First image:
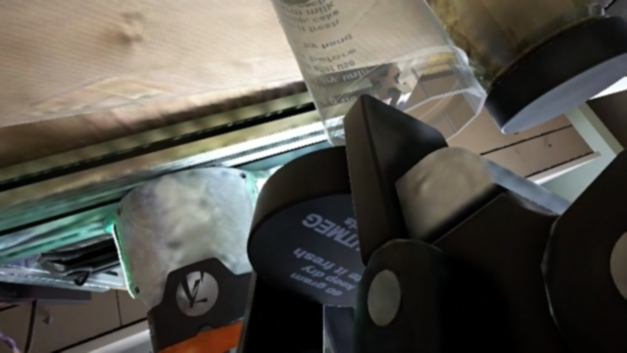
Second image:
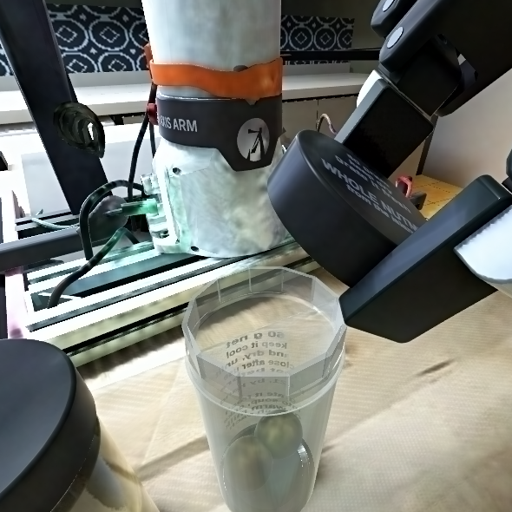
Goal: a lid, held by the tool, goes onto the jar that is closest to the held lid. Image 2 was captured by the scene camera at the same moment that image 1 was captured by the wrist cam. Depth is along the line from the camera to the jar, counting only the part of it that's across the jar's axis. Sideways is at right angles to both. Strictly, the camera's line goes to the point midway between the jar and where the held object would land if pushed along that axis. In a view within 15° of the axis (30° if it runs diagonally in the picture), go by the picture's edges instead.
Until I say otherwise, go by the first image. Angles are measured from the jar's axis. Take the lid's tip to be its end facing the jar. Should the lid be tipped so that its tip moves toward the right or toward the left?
Its tip should move toward the left.

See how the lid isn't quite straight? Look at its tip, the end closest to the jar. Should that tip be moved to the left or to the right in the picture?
Left

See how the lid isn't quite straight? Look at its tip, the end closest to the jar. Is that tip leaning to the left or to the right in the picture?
Right

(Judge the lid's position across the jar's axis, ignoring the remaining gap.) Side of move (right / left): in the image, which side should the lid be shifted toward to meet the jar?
Right

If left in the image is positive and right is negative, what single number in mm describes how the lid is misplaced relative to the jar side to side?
+25.0 mm

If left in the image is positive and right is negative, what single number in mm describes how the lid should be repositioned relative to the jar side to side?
-25.0 mm

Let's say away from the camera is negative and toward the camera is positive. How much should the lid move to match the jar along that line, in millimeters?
-10.5 mm

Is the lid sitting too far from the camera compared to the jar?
No

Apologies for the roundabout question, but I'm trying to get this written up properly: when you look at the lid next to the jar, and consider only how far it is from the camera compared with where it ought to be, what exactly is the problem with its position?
It's too close to the camera

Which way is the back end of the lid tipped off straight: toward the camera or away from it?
The back end is tipped toward the camera.
